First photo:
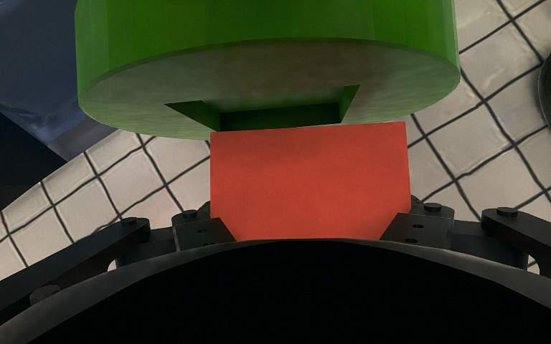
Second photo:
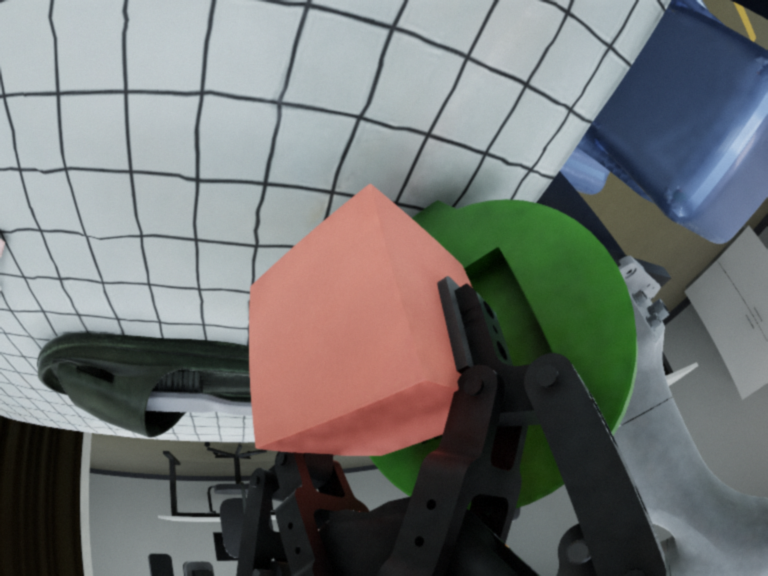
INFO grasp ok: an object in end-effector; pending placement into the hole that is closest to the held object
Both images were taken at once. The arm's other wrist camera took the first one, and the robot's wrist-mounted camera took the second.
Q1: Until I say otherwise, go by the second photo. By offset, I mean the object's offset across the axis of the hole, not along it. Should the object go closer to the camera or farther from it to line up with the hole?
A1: Closer
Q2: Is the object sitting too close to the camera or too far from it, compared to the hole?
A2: Too far
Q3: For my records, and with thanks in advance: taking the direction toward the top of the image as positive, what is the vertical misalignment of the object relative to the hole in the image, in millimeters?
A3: -13.8 mm
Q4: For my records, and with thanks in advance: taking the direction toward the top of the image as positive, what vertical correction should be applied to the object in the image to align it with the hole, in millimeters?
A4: +13.8 mm
